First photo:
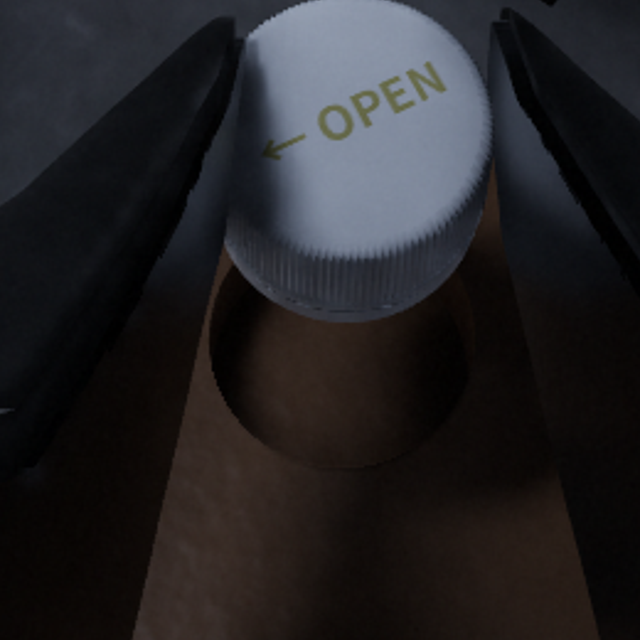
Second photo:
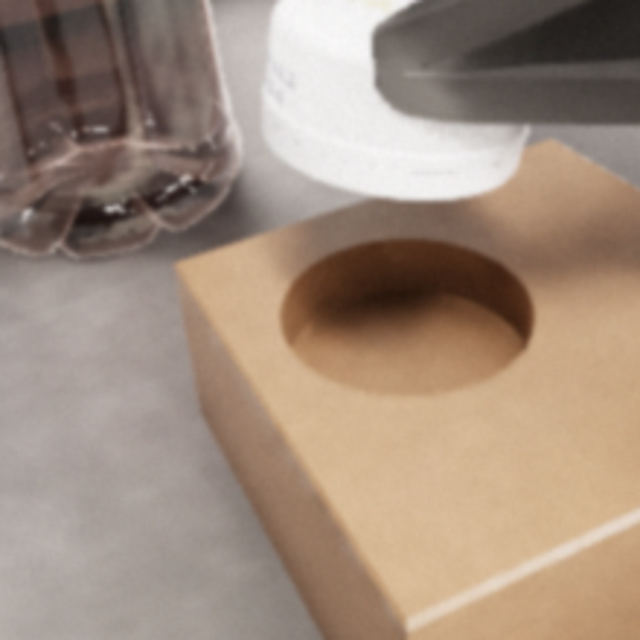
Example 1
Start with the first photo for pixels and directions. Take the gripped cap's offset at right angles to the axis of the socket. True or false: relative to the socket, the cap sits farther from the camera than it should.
True

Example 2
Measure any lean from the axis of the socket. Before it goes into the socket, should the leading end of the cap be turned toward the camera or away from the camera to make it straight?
toward
